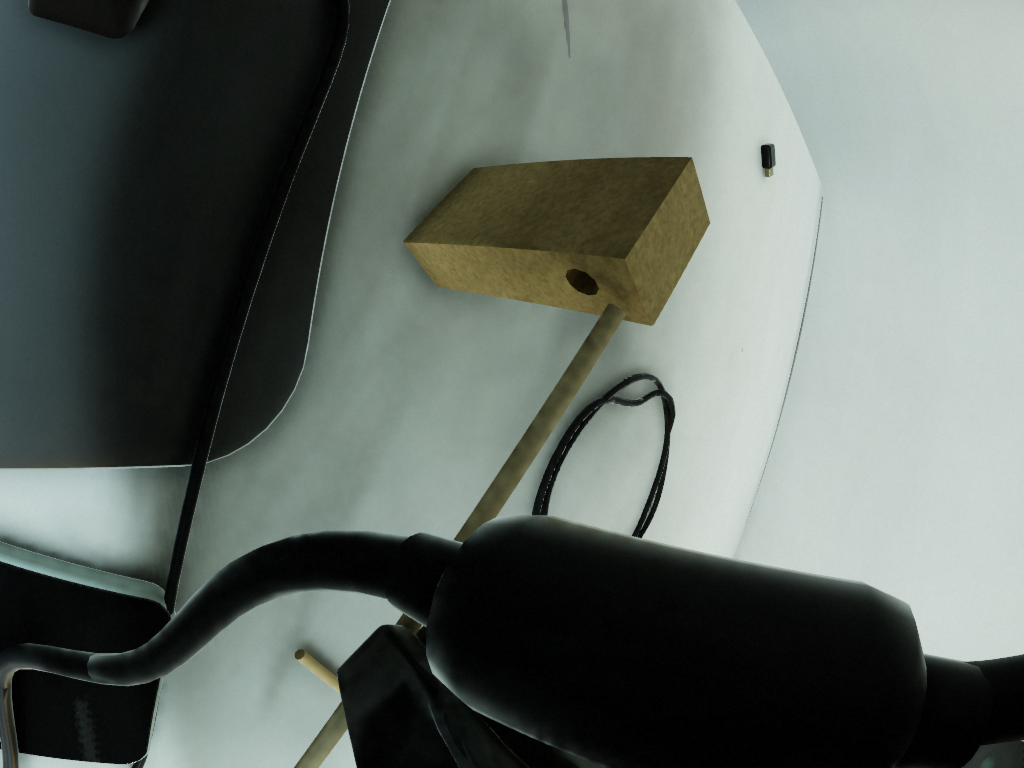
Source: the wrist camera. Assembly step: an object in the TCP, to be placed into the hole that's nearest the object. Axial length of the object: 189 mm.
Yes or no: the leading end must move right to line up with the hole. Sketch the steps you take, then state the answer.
Leading end at [616, 309], hole at [581, 282]
Gap along the axis ≈ 3.6 mm
Pushed straight in, it lands at [624, 297]
Its miss has a component of 43.8 px right
Scale that way ≈ 4.7 px/mm
Offset = 43.8 / 4.7 = 9.3 mm
Final answer: no

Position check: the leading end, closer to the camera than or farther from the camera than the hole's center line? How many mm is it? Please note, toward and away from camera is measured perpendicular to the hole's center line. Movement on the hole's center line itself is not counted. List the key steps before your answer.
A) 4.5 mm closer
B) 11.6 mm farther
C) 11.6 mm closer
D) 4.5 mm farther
Leading end at [616, 309], hole at [581, 282]
Gap along the axis ≈ 3.6 mm
Pushed straight in, it lands at [624, 297]
Its miss has a component of 11.3 px closer to the camera
Scale that way ≈ 2.49 px/mm
Offset = 11.3 / 2.49 = 4.5 mm
Final answer: A

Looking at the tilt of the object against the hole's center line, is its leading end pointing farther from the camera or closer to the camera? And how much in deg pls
closer, 15°
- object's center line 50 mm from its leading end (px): [483, 515]
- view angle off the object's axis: 74°
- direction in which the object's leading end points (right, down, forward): [0.55, -0.84, 0.04]
